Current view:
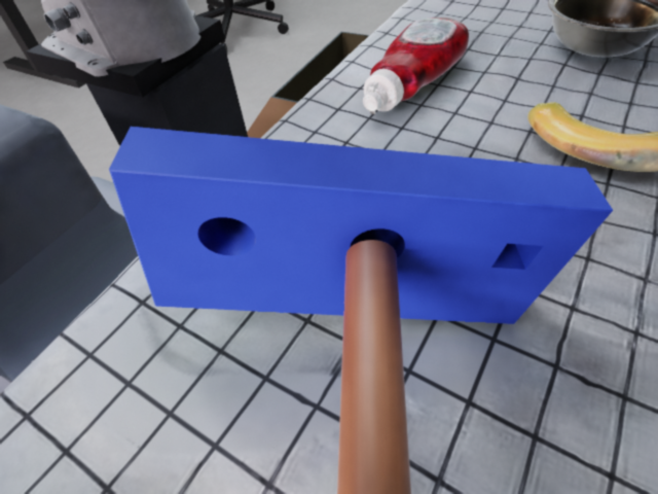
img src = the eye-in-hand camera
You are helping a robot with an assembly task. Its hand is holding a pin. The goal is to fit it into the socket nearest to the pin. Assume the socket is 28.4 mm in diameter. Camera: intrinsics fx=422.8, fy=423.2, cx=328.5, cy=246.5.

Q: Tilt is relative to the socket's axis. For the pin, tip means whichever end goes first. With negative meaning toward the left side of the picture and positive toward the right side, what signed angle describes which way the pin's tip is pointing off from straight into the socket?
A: +4°
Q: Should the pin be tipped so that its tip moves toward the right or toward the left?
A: Its tip should move toward the left.
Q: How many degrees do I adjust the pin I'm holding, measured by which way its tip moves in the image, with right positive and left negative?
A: -4°
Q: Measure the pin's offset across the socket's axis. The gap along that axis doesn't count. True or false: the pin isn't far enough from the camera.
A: False
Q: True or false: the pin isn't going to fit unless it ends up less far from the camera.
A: True
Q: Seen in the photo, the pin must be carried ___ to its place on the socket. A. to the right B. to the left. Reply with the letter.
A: A
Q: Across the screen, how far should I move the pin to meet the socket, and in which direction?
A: 3.6 mm to the right
